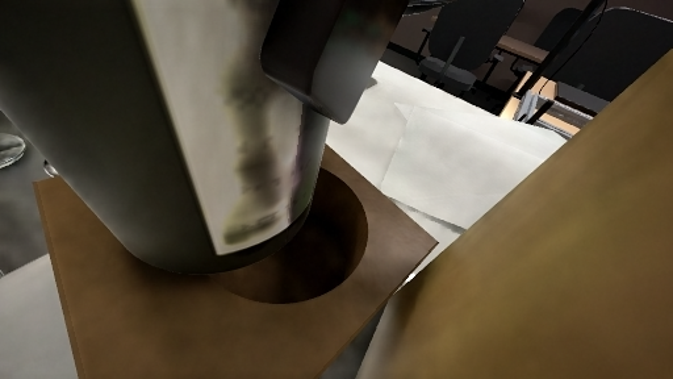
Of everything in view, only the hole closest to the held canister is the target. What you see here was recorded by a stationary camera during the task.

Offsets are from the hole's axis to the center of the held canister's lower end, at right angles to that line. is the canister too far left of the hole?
yes
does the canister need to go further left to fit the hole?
no
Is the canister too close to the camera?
No.
